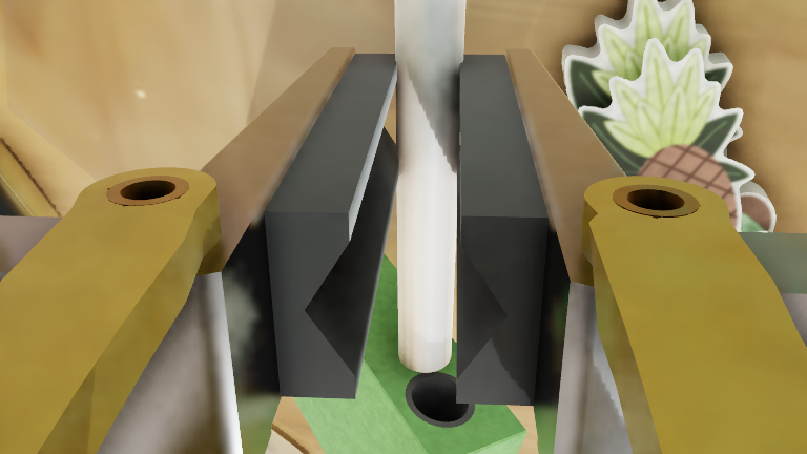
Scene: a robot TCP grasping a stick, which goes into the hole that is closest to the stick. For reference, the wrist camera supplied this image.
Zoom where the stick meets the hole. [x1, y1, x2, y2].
[300, 144, 610, 454]
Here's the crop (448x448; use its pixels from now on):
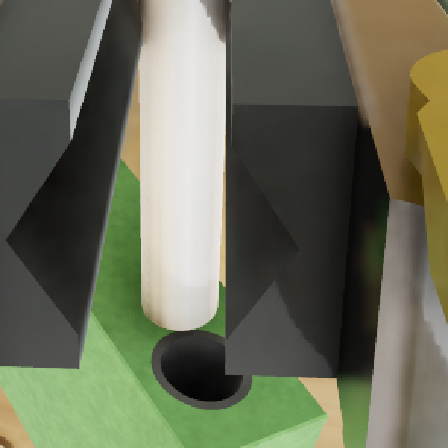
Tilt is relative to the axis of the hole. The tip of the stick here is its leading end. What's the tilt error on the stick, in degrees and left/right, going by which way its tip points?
12° right
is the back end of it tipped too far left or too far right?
left
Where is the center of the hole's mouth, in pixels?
(201, 367)
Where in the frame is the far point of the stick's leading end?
(188, 281)
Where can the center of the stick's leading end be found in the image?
(179, 306)
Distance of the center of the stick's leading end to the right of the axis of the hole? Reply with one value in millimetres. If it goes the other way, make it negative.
-6
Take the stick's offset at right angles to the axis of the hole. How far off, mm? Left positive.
6 mm
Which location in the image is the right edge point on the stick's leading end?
(216, 313)
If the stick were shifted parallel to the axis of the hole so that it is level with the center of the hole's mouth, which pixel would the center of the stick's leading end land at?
(177, 314)
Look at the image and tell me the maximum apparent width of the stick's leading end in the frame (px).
76
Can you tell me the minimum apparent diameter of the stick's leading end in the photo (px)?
53
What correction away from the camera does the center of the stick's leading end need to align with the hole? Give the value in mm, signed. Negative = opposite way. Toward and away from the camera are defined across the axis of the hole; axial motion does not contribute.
-8
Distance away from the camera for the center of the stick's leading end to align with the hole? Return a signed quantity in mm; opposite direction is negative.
-8
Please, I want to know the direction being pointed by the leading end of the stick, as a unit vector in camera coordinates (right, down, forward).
[0.00, 0.83, 0.56]
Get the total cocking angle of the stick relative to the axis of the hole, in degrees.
12
